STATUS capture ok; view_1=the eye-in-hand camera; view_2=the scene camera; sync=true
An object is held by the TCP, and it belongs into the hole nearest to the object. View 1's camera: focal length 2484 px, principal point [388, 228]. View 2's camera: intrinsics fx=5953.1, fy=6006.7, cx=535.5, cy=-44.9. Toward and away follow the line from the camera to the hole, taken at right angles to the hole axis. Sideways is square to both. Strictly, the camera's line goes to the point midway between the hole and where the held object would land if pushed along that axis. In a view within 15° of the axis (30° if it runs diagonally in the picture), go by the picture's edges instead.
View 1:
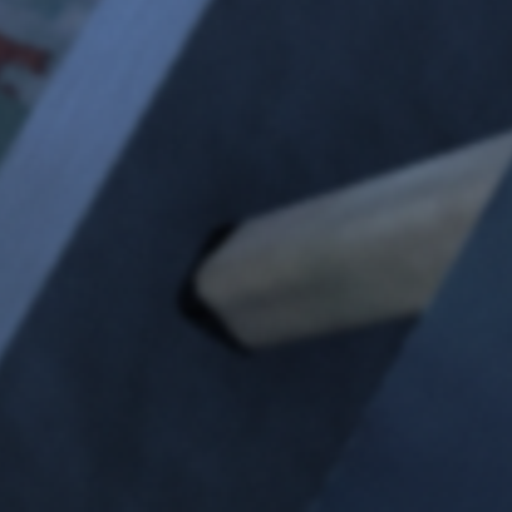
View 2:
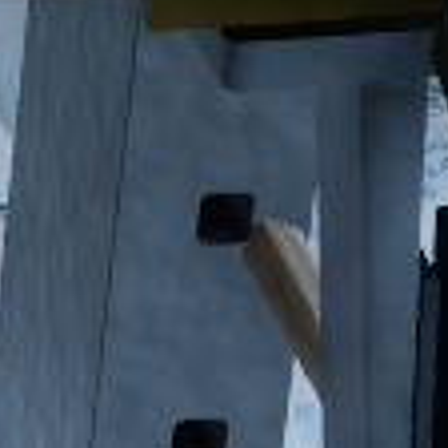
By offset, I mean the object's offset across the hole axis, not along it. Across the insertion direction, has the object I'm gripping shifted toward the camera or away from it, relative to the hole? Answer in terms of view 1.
It has shifted toward the camera.
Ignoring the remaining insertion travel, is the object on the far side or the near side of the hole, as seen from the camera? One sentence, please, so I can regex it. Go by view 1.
It is on the near side.
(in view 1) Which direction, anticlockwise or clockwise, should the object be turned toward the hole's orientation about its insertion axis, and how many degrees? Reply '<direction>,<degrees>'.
anticlockwise,15
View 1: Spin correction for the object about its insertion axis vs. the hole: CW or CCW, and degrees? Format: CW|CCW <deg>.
CCW 15
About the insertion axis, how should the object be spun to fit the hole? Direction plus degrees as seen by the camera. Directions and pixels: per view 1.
CCW 15°
